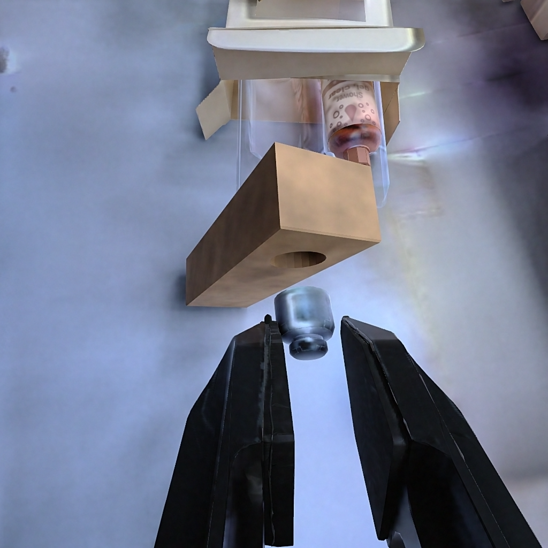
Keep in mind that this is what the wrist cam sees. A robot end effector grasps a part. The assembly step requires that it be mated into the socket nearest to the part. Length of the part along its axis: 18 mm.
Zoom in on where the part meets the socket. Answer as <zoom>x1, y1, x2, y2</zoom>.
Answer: <zoom>220, 230, 410, 420</zoom>
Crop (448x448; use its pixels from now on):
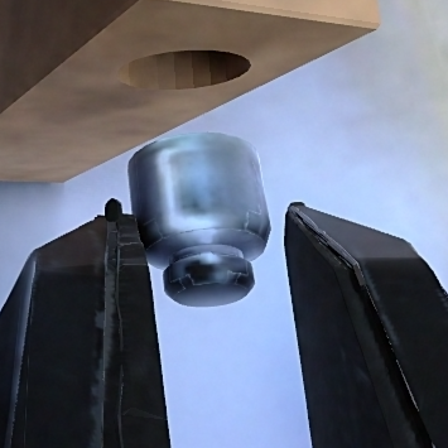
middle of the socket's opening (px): (183, 71)
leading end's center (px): (192, 163)
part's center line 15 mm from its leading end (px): (206, 269)
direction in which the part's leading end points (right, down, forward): [-0.07, -0.84, 0.53]
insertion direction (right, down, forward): [-0.06, -0.96, 0.27]
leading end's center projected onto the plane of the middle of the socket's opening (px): (186, 76)
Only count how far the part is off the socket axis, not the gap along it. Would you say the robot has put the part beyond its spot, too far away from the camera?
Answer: Yes
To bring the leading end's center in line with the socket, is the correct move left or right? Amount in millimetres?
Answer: left, 0.3 mm
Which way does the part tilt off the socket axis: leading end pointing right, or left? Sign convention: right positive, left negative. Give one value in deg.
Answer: -3
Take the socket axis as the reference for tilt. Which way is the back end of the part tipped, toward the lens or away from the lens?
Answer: Toward the lens
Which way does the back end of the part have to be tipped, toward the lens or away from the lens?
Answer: Away from the lens
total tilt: 17°
